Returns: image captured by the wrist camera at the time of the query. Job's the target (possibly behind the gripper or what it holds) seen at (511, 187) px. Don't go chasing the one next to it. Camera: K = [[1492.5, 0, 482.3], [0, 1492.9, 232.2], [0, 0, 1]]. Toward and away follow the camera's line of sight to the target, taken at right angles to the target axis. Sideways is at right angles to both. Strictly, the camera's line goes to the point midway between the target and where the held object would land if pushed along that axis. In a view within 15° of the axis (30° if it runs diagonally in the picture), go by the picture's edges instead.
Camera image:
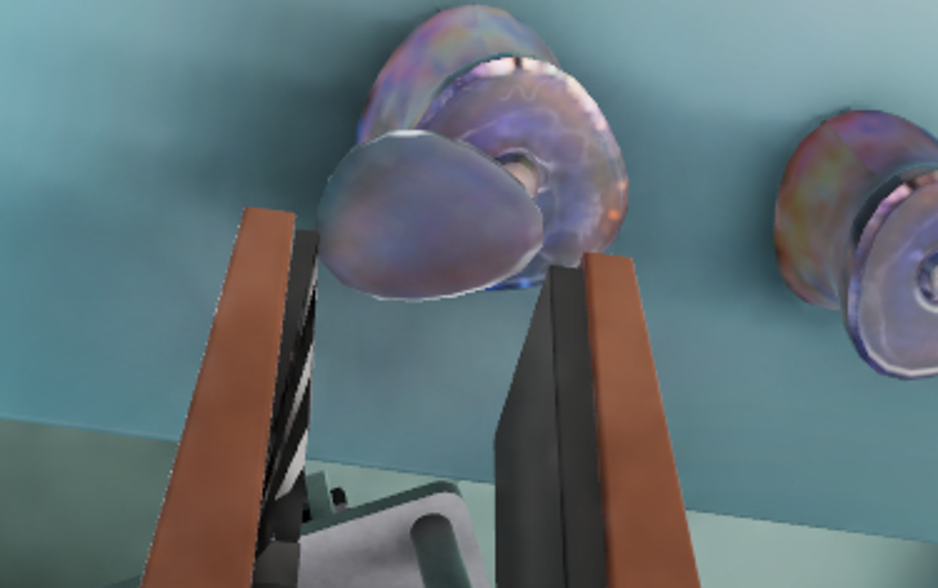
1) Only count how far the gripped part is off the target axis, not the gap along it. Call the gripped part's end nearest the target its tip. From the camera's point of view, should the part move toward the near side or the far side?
Toward the far side.
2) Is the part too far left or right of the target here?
left
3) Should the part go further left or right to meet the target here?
right
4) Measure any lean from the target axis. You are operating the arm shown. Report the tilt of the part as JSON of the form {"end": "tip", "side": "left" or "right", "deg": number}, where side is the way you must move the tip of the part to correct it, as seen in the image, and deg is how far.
{"end": "tip", "side": "left", "deg": 19}
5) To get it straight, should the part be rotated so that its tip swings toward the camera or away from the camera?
Away from the camera
